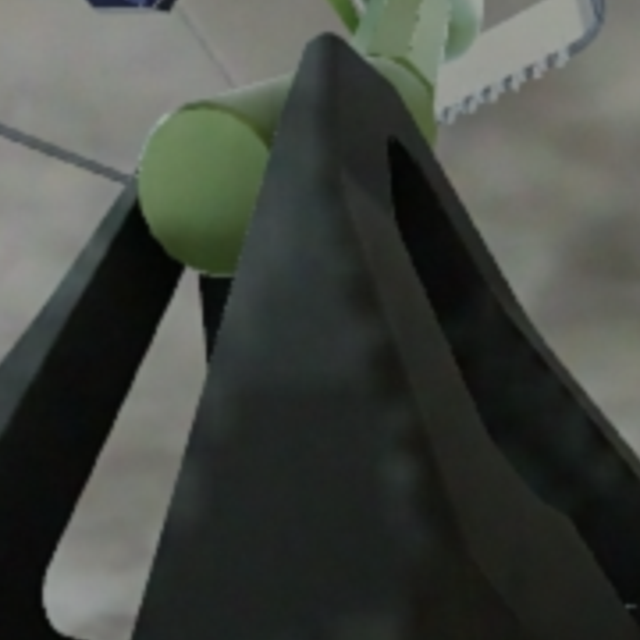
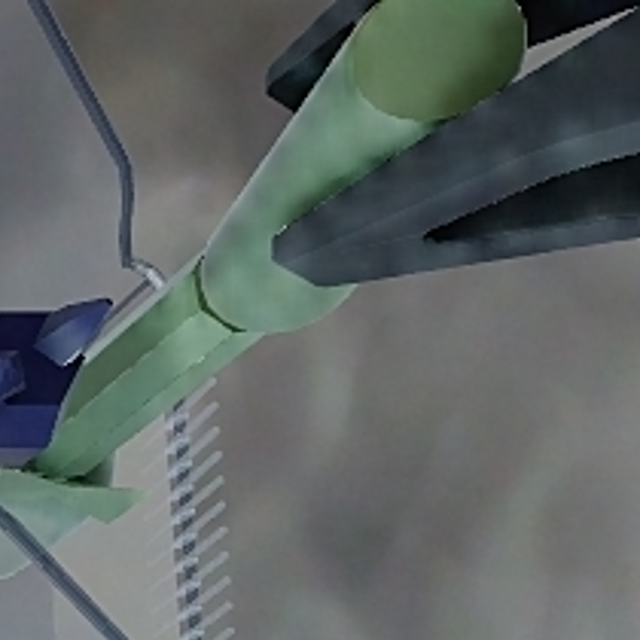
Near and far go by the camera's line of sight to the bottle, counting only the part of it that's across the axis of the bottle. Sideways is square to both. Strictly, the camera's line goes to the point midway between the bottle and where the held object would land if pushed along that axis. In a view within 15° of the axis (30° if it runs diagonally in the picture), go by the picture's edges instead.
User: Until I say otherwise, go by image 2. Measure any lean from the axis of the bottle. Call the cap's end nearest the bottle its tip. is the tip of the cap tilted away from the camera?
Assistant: yes
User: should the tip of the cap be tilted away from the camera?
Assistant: no
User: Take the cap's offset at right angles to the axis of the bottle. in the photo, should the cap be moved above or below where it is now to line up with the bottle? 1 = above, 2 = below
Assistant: 1
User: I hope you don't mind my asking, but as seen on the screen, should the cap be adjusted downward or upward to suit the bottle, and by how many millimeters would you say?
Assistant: Upward, 1 mm
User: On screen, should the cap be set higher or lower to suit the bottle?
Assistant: higher
